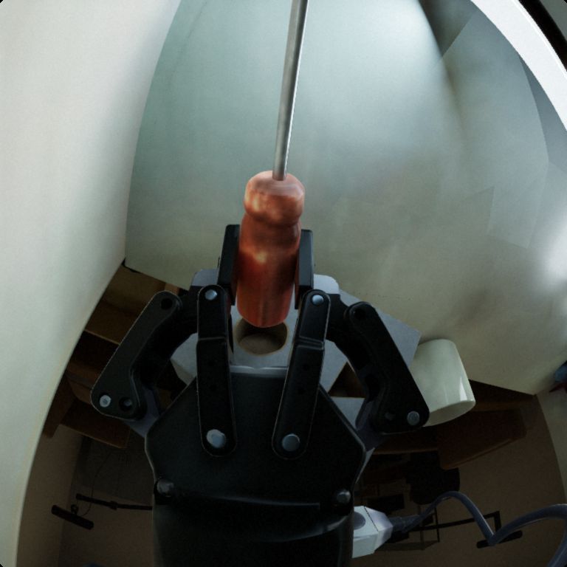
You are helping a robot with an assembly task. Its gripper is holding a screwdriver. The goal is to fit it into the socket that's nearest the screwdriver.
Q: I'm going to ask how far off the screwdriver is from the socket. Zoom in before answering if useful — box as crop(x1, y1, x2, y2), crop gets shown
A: crop(120, 80, 470, 430)
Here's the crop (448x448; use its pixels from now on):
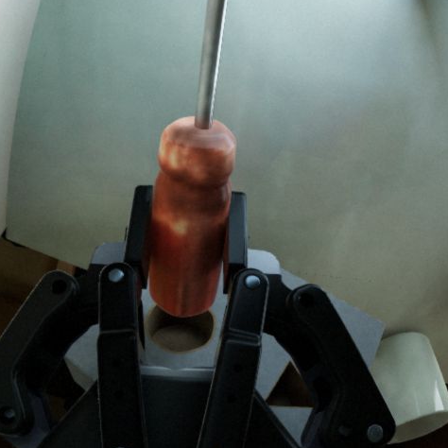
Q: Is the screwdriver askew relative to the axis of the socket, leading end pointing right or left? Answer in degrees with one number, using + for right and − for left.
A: -0.6
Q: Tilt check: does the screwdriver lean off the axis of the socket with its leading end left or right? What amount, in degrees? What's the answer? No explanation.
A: Left, 0.6°
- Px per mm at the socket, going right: 1.8
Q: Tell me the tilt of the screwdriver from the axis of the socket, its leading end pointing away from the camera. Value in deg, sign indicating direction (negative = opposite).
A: 1.2
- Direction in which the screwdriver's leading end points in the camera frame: [-0.11, 0.70, 0.70]
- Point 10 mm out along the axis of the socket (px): (181, 312)
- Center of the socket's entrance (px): (180, 323)
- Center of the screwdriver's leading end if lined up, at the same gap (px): (182, 294)
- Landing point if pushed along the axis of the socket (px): (181, 322)
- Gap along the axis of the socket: 24.2 mm
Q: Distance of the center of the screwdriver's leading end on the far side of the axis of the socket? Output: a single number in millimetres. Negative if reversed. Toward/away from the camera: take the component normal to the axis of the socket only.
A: 0.4
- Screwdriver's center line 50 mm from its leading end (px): (191, 213)
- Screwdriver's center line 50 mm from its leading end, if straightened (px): (189, 211)
